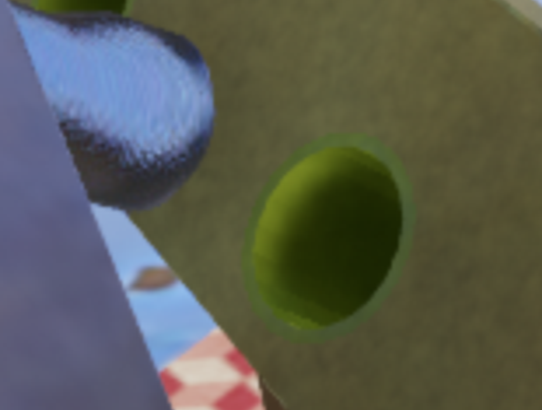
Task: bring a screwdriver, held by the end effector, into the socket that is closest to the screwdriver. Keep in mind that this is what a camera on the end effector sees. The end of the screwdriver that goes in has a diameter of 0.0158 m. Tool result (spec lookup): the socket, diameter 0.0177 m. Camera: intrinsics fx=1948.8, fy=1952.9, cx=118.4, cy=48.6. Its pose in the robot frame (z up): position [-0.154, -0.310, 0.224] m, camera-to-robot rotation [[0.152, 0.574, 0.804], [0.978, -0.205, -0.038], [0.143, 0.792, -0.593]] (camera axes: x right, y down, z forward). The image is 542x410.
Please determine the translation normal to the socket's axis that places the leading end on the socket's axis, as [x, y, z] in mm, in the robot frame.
[1.3, -1.8, 2.0]
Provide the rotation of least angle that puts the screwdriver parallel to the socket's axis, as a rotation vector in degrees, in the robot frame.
[3, -4, -5]
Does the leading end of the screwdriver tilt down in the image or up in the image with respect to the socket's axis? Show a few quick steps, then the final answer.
Leading end at [170, 127]
10 mm back along its center line: [83, 102]
If it were straight, that would be at [89, 88]
The difference has a component of 15.3 px down in the image
At about 12.05 px/mm, that's 15.3 / 12.05 = 1.3 mm
Its tail end leans asin(1.3 / 10) = 7° that way, so its leading end points up in the image
So: up
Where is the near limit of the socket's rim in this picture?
[391, 267]
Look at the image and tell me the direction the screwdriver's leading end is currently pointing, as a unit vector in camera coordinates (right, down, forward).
[0.74, 0.23, 0.63]
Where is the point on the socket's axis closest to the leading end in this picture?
[156, 158]
